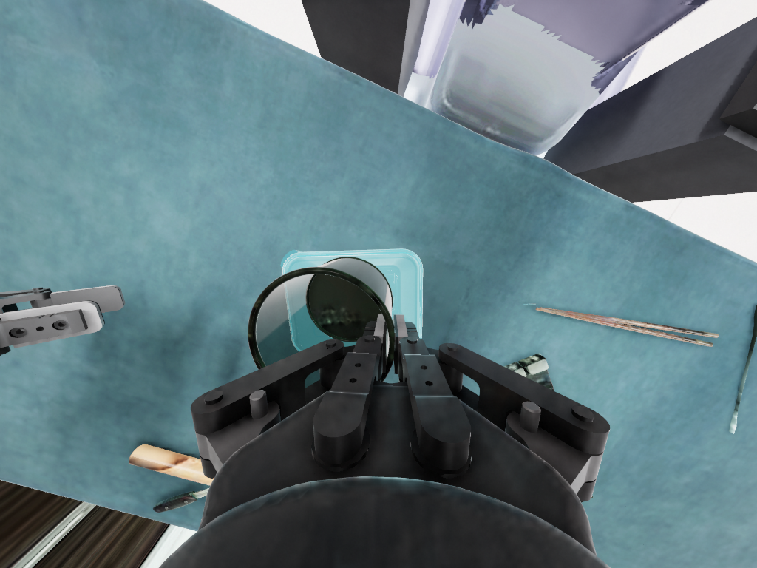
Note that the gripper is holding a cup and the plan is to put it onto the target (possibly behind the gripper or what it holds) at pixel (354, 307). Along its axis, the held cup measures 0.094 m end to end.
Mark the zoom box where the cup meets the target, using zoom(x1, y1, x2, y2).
zoom(280, 220, 440, 380)
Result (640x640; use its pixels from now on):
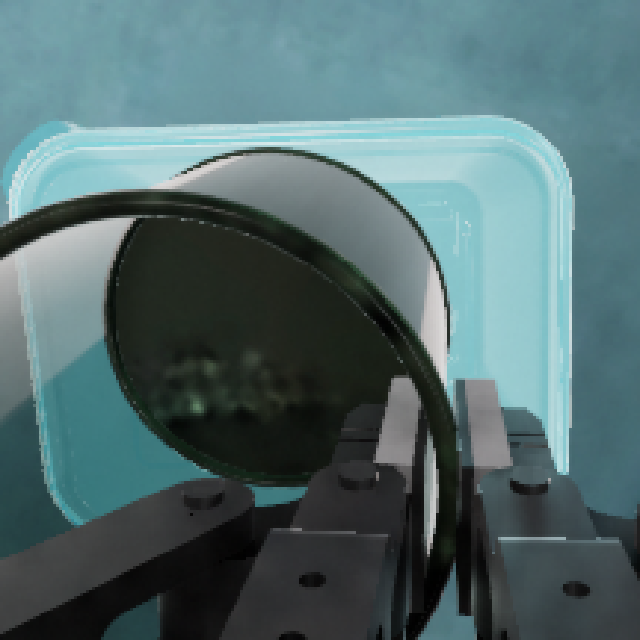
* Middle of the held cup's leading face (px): (277, 321)
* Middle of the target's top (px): (297, 349)
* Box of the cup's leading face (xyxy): [106, 148, 450, 481]
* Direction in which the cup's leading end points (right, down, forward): [0.06, -0.20, 0.98]
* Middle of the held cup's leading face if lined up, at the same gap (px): (292, 366)
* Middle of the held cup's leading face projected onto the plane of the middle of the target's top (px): (283, 306)
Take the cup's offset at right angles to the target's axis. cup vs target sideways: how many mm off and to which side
7.3 mm, left
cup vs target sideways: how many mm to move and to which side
7.3 mm, right
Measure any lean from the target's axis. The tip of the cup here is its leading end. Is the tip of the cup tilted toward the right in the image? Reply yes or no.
yes
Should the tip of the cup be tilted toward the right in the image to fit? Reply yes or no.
no
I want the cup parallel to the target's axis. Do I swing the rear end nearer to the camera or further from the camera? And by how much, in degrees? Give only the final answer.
1 deg further
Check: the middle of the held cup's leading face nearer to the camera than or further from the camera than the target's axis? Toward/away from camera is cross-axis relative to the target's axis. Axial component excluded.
Nearer
